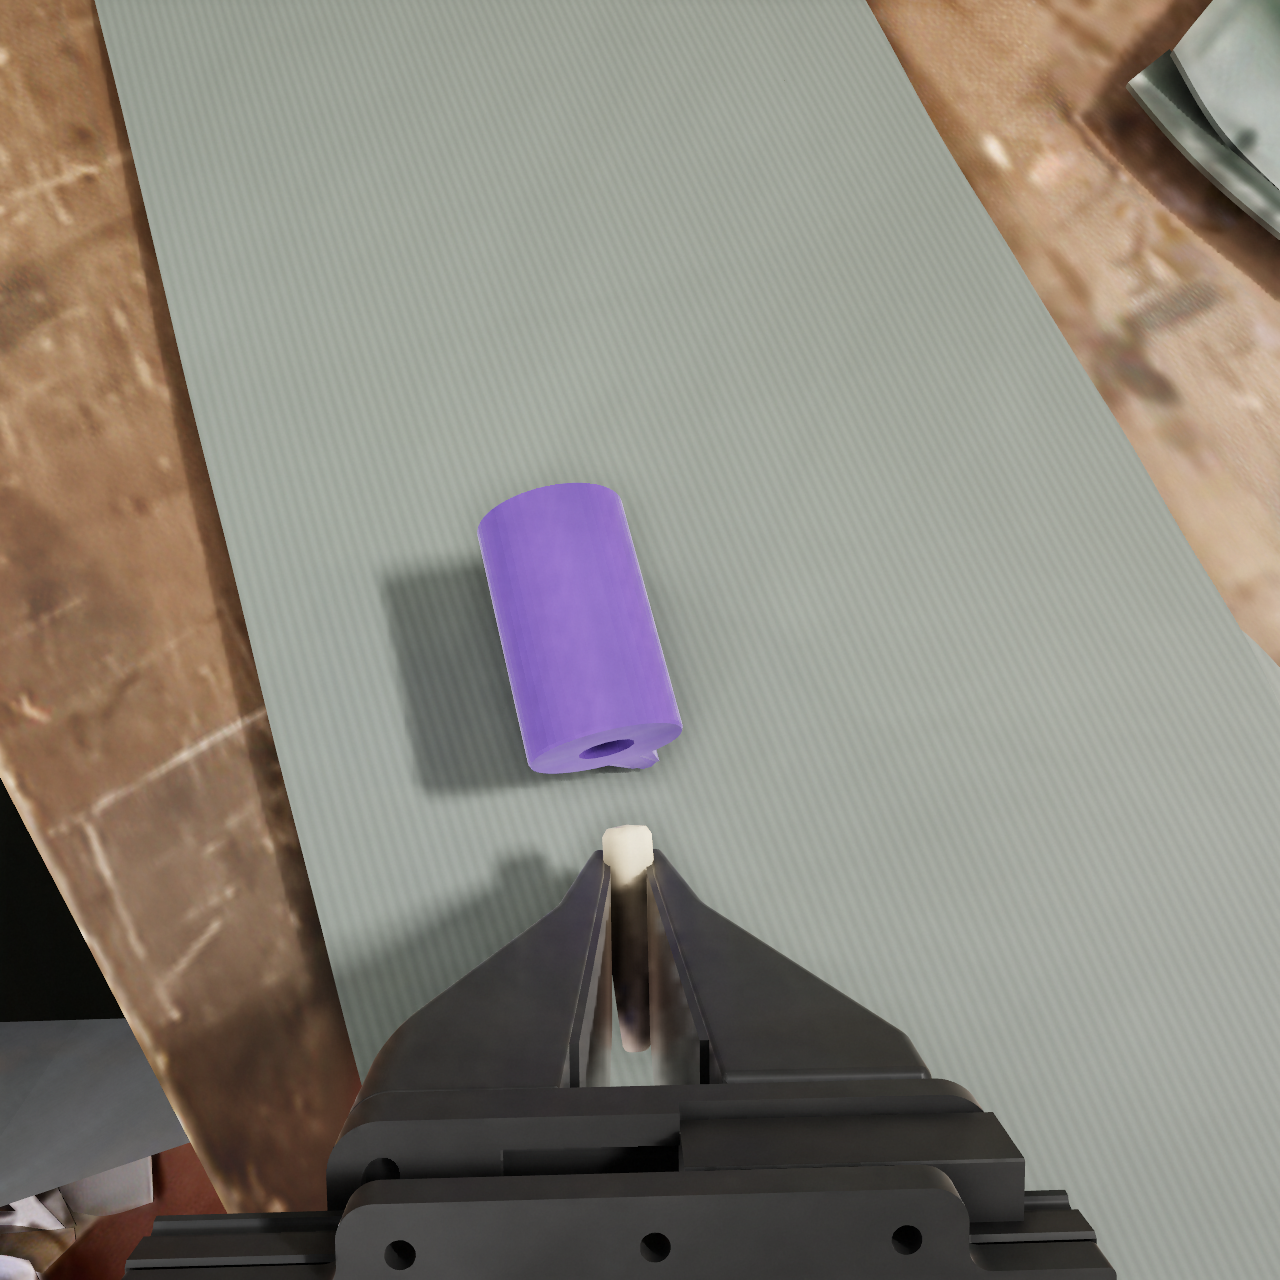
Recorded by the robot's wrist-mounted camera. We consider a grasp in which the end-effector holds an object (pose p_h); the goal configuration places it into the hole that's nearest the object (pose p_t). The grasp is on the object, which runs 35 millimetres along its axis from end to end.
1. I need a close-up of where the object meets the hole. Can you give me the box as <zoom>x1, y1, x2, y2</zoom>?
<zoom>360, 630, 760, 1030</zoom>
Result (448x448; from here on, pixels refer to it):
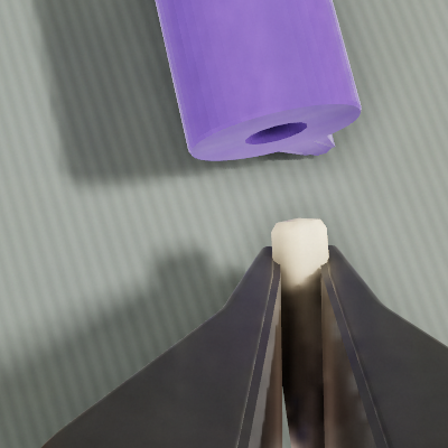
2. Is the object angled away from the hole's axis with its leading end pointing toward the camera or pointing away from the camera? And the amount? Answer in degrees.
Toward, 5.9°
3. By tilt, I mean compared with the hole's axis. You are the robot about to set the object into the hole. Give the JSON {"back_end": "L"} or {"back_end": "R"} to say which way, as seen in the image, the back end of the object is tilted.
{"back_end": "L"}
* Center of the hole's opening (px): [276, 133]
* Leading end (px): [298, 218]
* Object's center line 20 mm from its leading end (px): [307, 359]
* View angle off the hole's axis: 77.3°
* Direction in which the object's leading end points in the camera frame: [-0.07, -0.97, 0.22]
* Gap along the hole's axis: 13.2 mm
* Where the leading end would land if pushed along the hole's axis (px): [277, 132]
